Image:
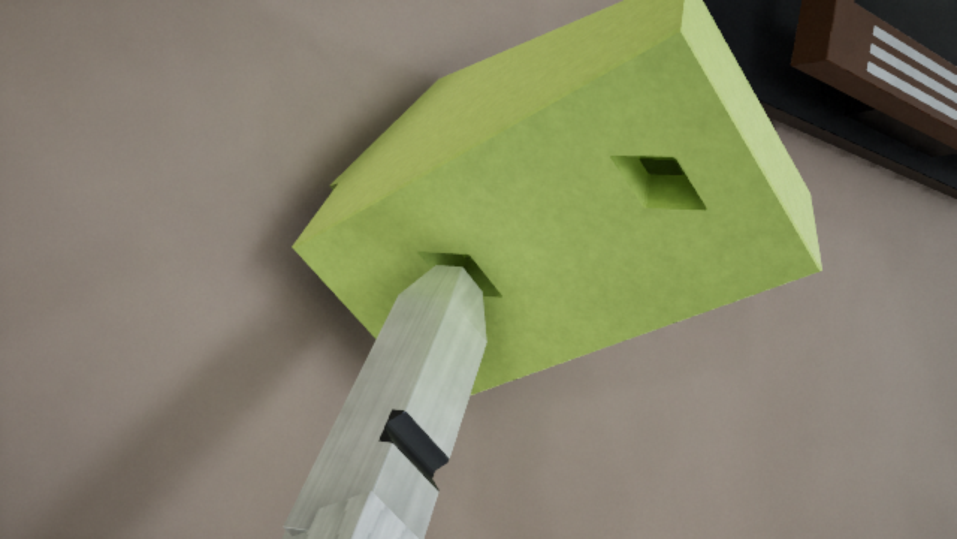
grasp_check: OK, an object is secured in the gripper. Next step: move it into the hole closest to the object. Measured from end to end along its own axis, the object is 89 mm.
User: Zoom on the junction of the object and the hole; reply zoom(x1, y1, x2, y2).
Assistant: zoom(260, 140, 610, 490)
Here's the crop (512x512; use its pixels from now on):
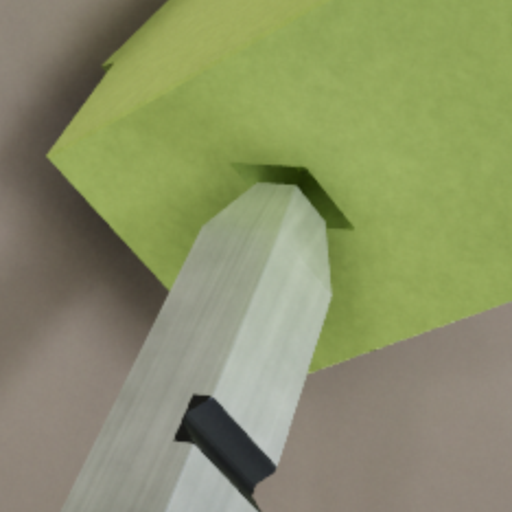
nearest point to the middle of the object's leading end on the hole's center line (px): (286,211)
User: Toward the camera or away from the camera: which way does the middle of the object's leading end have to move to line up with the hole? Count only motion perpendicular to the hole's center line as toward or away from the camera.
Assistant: away
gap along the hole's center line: 0.0030 m
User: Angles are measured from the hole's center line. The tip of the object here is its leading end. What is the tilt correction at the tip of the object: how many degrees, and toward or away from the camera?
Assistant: 3° toward the camera
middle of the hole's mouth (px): (292,196)
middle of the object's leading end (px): (291,201)
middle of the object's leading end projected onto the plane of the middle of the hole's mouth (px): (297,187)
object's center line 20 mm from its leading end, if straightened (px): (244,312)
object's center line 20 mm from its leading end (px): (248,307)
